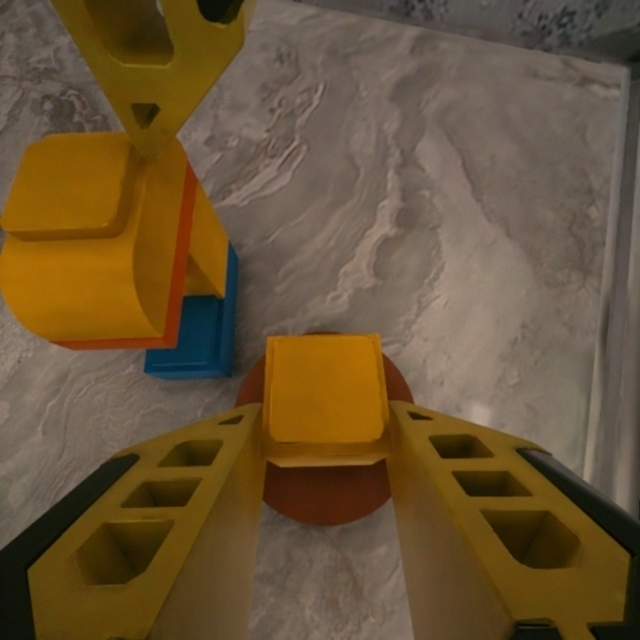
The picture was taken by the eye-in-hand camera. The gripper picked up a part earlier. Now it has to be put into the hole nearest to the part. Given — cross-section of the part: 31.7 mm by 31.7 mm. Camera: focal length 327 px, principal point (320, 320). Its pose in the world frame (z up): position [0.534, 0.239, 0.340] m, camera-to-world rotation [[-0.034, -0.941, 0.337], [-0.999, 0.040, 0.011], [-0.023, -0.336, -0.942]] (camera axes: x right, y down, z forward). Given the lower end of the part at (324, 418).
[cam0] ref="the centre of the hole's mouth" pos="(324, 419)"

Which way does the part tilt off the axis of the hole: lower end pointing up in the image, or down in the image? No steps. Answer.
down

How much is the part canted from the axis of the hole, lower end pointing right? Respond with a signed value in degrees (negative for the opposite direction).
-1

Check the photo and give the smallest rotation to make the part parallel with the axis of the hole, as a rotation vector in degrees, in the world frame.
[-1, -7, 0]

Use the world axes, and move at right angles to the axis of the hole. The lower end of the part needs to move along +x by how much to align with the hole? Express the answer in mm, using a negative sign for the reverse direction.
-0.2

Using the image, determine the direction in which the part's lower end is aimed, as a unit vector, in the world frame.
[-0.13, 0.02, -0.99]

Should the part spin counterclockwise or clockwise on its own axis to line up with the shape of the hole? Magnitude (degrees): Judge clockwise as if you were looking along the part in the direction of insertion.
0°

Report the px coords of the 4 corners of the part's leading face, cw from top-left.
(282, 376), (364, 374), (372, 464), (279, 467)

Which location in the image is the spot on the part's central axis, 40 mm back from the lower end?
(325, 388)

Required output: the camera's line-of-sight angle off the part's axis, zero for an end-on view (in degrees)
10°

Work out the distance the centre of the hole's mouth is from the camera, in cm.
12.9 cm

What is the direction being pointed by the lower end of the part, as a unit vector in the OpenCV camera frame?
[0.01, 0.46, 0.89]

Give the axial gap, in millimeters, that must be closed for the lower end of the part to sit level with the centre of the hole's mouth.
Can't tell exactly when looking along the axis: roughly 0 to 14 mm. A side view would settle it.

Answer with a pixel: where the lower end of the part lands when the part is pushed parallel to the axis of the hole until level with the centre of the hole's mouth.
(324, 418)
